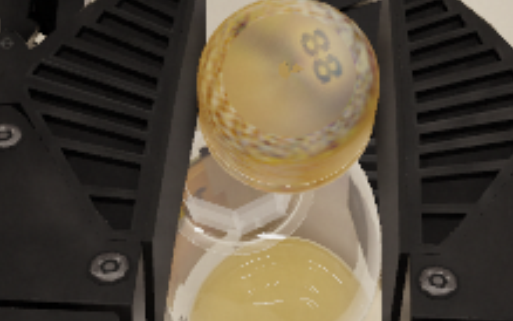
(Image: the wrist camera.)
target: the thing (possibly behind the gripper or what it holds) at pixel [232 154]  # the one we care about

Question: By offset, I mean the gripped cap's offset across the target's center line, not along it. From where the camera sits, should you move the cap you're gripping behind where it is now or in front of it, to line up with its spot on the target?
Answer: Behind
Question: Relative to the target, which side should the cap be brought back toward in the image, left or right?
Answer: Left
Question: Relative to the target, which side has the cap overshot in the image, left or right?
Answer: Right
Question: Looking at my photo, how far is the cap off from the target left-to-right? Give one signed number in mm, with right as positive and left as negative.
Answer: +11.5 mm
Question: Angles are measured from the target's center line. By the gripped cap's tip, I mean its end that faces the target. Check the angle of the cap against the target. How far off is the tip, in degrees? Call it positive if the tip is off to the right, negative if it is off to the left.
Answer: -5°
